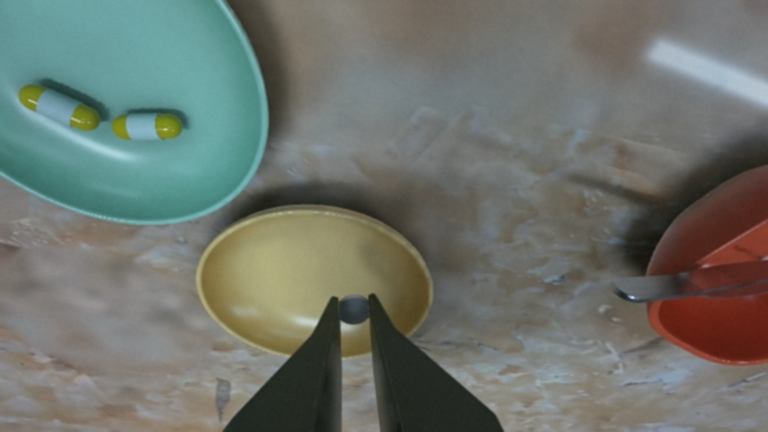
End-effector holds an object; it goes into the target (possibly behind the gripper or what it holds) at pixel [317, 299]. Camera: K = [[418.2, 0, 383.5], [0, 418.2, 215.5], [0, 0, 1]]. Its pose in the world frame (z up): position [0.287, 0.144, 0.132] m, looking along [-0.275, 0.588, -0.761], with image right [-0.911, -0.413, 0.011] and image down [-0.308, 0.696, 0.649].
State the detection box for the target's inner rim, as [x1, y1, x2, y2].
[201, 215, 428, 359]

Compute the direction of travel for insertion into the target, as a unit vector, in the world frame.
[0.00, 0.00, -1.00]

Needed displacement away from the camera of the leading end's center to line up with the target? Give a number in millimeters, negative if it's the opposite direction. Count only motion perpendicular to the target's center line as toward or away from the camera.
14.7

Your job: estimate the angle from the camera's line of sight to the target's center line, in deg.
52.2 degrees

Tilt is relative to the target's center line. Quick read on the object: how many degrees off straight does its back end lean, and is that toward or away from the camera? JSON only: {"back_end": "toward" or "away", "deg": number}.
{"back_end": "toward", "deg": 13.0}

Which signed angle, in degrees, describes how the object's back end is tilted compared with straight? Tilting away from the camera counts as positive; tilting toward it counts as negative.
-13.0°

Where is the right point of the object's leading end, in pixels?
(370, 306)

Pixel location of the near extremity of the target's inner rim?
(321, 215)

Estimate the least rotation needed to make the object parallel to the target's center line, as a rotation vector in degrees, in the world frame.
[-13, -1, 0]

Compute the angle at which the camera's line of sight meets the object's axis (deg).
39.9 degrees

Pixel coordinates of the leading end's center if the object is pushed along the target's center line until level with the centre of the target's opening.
(355, 279)

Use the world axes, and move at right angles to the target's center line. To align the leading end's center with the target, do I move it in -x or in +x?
+x

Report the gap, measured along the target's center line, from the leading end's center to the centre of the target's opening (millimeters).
12.9 mm

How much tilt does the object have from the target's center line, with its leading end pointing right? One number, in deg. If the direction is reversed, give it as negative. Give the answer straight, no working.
-2.7

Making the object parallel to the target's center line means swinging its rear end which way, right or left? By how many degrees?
Left, 2.7 degrees

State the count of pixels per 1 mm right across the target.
2.4

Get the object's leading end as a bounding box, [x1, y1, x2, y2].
[336, 292, 370, 318]

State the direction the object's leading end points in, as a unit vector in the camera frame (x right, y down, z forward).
[-0.09, -0.47, 0.88]

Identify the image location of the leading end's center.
(353, 305)

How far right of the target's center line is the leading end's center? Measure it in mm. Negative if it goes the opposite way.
14.8

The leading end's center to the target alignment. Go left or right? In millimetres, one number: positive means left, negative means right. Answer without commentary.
14.8

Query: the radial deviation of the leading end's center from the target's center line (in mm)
20.8 mm
